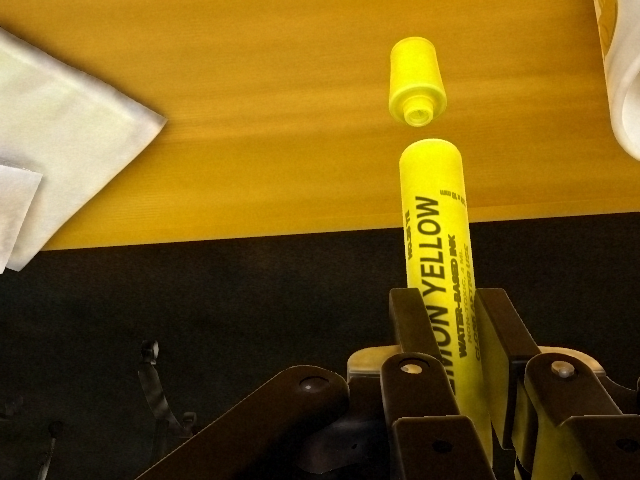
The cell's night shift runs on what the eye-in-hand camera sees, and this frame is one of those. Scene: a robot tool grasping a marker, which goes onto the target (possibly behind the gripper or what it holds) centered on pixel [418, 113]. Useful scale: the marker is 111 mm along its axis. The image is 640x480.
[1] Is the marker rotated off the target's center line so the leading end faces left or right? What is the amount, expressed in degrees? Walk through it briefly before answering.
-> Leading end at [429, 157]
50 mm back along its center line: [443, 305]
If it were straight, that would be at [445, 305]
The difference has a component of 1.9 px left
At about 3.95 px/mm, that's 1.9 / 3.95 = 0.5 mm
Its rear end leans asin(0.5 / 50) = 1° that way, so its leading end points right
Answer: Right, 1°
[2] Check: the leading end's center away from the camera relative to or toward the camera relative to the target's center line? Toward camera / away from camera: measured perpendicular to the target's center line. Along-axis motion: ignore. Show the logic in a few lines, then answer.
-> Leading end at [429, 157], target at [418, 113]
Gap along the axis ≈ 21.1 mm
Pushed straight on, it lands at [424, 106]
Its miss has a component of 5.8 px toward the camera
Scale that way ≈ 2.25 px/mm
Offset = 5.8 / 2.25 = 2.6 mm
Answer: Toward
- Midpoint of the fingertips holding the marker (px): [443, 324]
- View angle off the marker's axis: 49°
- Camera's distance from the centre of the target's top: 22.8 cm
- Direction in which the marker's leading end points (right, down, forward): [0.02, -0.83, 0.56]
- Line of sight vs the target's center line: 46°
